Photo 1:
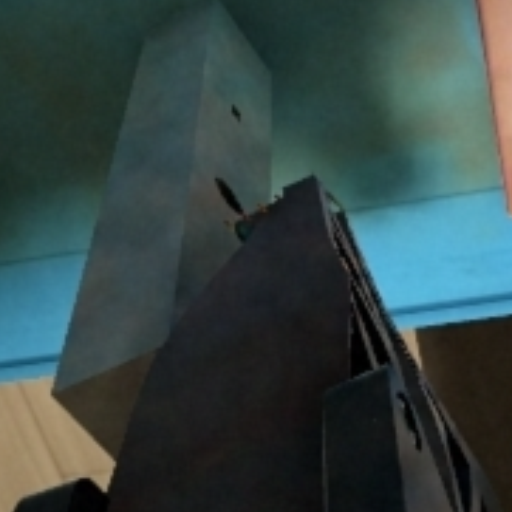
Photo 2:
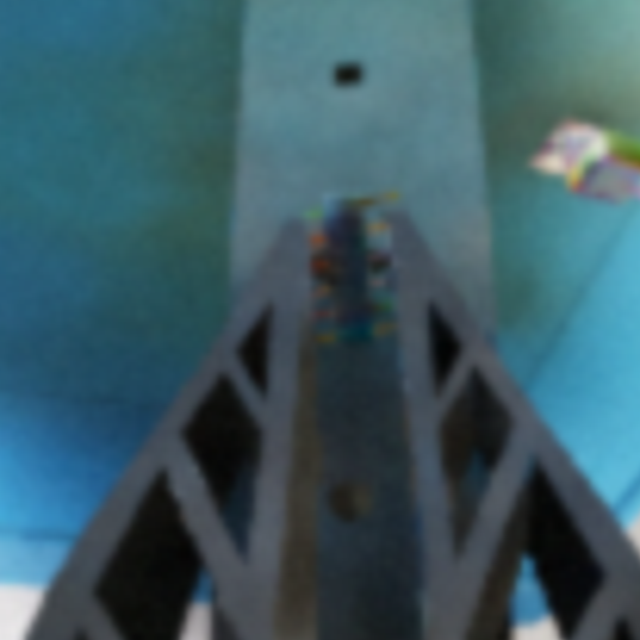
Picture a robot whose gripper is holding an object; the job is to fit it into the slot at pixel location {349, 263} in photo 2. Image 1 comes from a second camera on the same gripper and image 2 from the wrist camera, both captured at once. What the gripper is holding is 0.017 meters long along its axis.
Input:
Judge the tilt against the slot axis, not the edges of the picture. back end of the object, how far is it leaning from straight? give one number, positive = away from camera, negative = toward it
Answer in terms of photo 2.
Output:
+7°
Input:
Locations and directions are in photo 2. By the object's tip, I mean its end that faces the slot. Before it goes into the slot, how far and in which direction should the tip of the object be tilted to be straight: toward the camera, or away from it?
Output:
7° away from the camera
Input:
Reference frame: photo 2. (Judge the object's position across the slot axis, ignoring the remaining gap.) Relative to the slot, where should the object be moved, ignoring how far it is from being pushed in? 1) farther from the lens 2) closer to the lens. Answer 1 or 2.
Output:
1
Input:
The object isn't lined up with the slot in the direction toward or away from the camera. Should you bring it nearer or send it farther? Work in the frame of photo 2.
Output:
Farther
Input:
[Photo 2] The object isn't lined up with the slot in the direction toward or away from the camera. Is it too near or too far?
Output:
Too near
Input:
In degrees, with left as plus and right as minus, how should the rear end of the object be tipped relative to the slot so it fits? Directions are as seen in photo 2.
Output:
+5°
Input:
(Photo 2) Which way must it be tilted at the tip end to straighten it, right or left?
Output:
right
